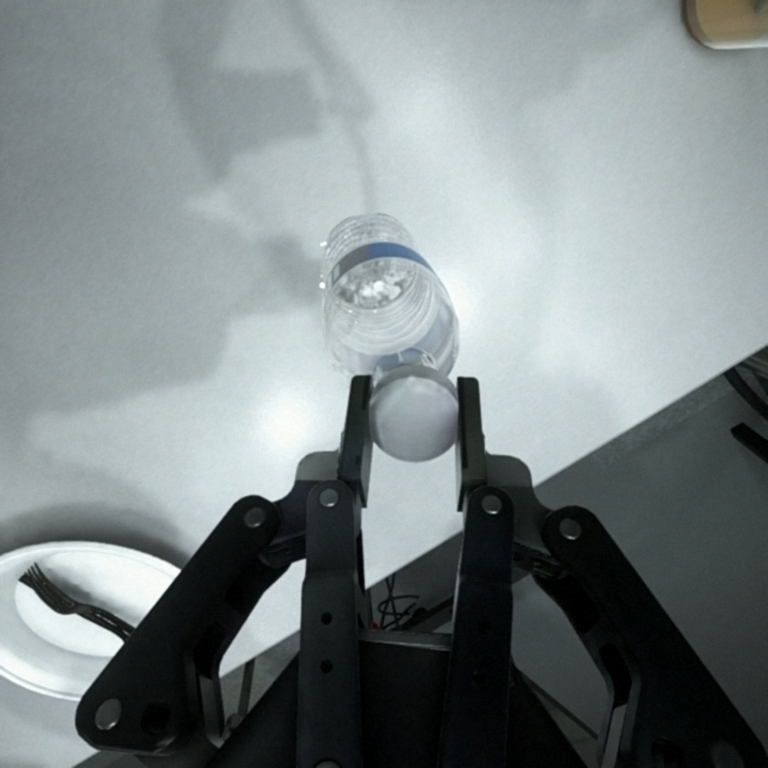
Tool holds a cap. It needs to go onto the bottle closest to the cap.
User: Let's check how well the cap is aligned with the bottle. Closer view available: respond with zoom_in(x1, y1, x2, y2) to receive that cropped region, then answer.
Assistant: zoom_in(320, 310, 500, 490)
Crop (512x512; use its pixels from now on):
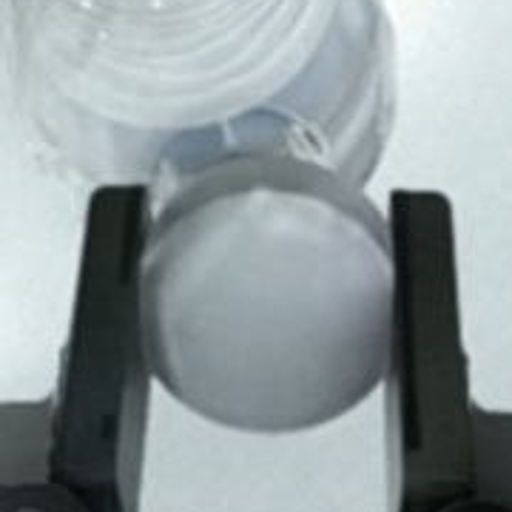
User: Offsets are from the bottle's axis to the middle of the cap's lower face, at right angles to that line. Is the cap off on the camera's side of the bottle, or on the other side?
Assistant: the camera's side
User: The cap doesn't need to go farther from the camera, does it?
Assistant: Yes, it does.
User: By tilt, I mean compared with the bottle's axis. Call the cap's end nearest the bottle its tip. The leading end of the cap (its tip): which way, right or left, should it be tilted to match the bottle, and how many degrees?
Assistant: Left, 9°
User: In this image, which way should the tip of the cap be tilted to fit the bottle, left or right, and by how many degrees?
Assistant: Left, 9 degrees
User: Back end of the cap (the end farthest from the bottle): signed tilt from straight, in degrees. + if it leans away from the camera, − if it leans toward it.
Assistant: -9°
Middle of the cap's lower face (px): (270, 272)
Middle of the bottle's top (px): (250, 225)
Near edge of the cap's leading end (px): (237, 154)
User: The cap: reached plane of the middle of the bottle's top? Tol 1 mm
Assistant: No
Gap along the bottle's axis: 15.9 mm
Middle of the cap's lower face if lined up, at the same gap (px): (270, 291)
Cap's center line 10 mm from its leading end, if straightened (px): (284, 319)
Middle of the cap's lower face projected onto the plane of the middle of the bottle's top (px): (250, 207)
